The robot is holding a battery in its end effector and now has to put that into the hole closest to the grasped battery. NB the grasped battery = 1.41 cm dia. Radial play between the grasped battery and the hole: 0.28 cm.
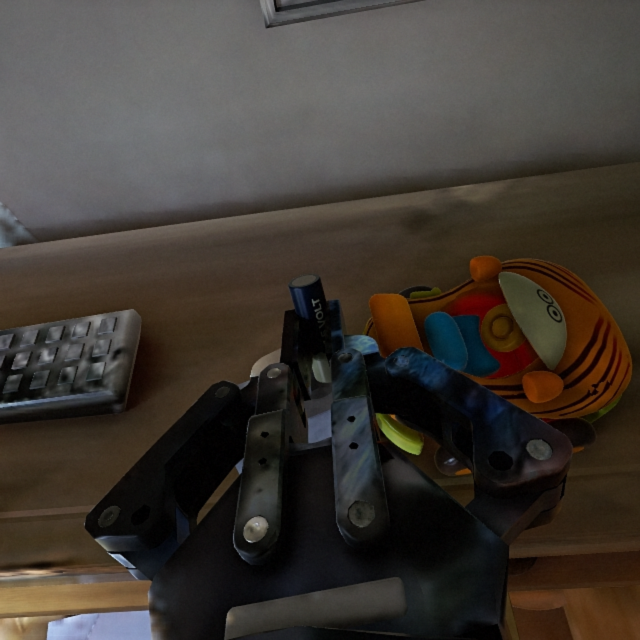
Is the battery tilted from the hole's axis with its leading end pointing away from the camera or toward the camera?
Toward
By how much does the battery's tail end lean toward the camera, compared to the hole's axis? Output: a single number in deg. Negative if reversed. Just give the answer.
-5.1
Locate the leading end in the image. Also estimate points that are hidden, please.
(330, 376)
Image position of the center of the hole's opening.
(317, 384)
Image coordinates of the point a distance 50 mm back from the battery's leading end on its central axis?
(304, 281)
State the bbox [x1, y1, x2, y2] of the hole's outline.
[297, 370, 337, 399]
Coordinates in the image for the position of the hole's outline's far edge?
(313, 372)
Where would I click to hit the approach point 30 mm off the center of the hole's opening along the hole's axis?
(302, 334)
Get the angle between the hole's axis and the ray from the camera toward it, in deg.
49.4°
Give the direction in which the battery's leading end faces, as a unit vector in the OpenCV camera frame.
[0.23, 0.86, 0.45]
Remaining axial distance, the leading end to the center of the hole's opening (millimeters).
2.5 mm
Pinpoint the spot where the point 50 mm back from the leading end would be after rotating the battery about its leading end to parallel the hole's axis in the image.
(305, 285)
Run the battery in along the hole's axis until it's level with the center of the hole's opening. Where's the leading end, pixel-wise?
(331, 379)
